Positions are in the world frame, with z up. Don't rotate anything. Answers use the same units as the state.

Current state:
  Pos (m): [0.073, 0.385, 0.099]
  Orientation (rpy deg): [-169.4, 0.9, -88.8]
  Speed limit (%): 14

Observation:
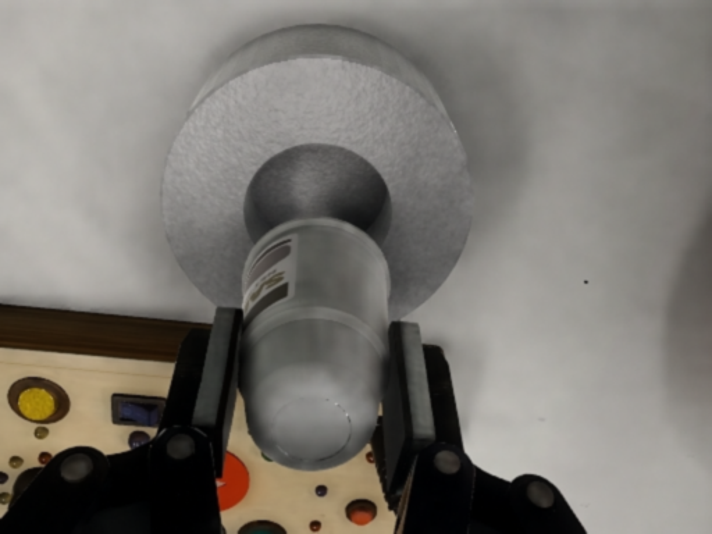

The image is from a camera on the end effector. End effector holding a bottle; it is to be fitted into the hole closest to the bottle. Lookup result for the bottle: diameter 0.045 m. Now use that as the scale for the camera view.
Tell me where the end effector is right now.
[0.073, 0.385, 0.099]
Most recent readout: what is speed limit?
14%
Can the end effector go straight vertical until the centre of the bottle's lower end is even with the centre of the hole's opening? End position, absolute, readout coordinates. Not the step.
[0.073, 0.385, 0.083]
